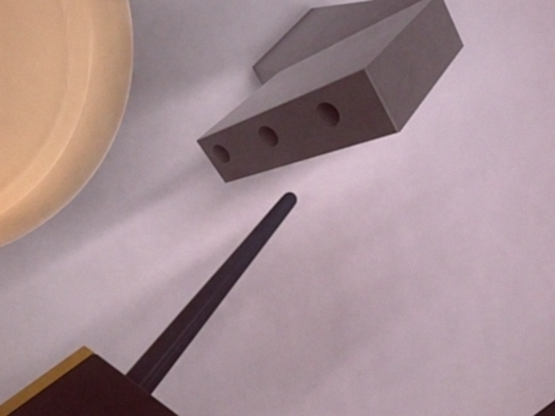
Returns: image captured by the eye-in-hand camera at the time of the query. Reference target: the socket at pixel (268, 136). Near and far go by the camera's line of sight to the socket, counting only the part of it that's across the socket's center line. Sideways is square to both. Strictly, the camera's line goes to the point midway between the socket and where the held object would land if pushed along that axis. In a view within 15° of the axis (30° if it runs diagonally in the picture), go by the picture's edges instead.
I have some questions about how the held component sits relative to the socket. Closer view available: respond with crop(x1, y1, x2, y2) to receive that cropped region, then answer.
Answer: crop(190, 30, 420, 260)
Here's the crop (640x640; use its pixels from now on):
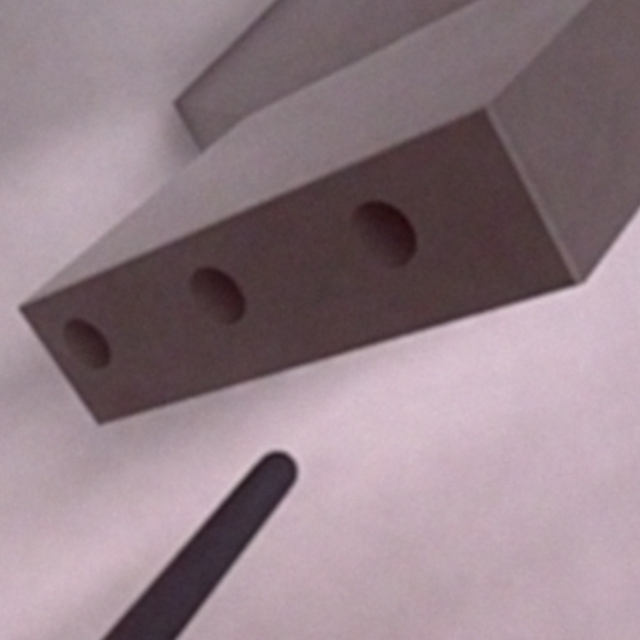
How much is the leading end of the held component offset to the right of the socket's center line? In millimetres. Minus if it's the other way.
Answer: 16.2
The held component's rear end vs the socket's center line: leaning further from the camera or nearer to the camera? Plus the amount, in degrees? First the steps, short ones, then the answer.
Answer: Leading end at (287, 458)
20 mm back along its center line: (178, 593)
If it were straight, that would be at (179, 583)
The difference has a component of 9.0 px further from the camera
At about 5.73 px/mm, that's 9.0 / 5.73 = 1.6 mm
Its rear end leans asin(1.6 / 20) = 5° that way, so its leading end points nearer to the camera
Final answer: further, 5°
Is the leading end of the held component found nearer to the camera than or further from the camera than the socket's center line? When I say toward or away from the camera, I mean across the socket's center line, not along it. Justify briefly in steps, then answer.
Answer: Leading end at (287, 458), socket at (217, 295)
Gap along the axis ≈ 0.6 mm
Pushed straight in, it lands at (290, 455)
Its miss has a component of 64.7 px further from the camera
Scale that way ≈ 6.59 px/mm
Offset = 64.7 / 6.59 = 9.8 mm
Final answer: further
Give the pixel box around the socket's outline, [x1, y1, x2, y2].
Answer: [189, 266, 245, 324]
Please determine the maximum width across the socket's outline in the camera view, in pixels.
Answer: 67 px
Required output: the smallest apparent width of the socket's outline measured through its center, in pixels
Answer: 45 px
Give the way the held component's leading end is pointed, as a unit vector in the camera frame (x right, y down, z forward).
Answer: [0.54, -0.65, 0.54]
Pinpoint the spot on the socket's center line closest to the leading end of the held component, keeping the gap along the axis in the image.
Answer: (214, 299)
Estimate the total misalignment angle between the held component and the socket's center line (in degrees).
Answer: 5°
